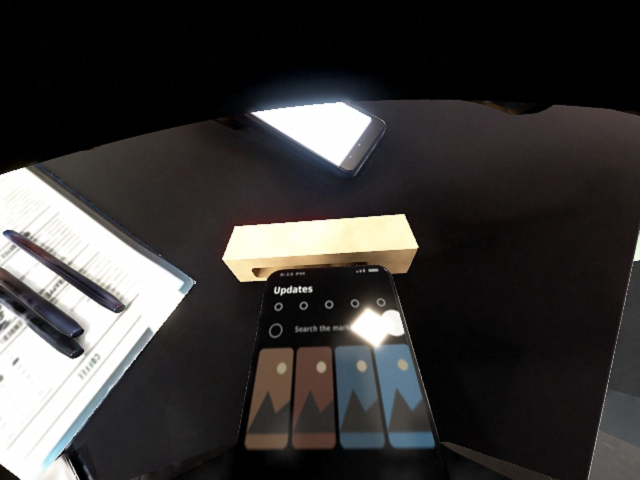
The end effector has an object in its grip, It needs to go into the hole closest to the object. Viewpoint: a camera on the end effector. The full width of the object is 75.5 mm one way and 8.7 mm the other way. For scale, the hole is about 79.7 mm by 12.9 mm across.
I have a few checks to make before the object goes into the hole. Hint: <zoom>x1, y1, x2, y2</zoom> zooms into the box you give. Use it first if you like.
<zoom>150, 130, 500, 480</zoom>
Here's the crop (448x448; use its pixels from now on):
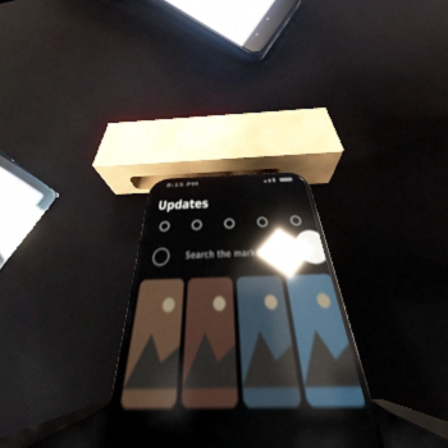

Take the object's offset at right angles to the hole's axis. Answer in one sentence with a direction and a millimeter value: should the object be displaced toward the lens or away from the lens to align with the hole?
It should be displaced 9 mm away from the lens.

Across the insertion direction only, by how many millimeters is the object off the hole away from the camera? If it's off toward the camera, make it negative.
-9 mm

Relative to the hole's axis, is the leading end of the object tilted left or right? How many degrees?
0.4° left

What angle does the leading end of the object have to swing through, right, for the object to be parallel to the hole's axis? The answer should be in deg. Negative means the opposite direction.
0.4
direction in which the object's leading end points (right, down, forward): [-0.01, -0.76, 0.65]
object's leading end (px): (227, 178)
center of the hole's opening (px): (205, 179)

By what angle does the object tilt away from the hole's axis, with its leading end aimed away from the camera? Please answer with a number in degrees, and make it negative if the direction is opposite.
-0.5
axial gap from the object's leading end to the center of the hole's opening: 5 mm
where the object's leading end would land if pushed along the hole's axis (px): (227, 170)
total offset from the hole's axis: 14 mm
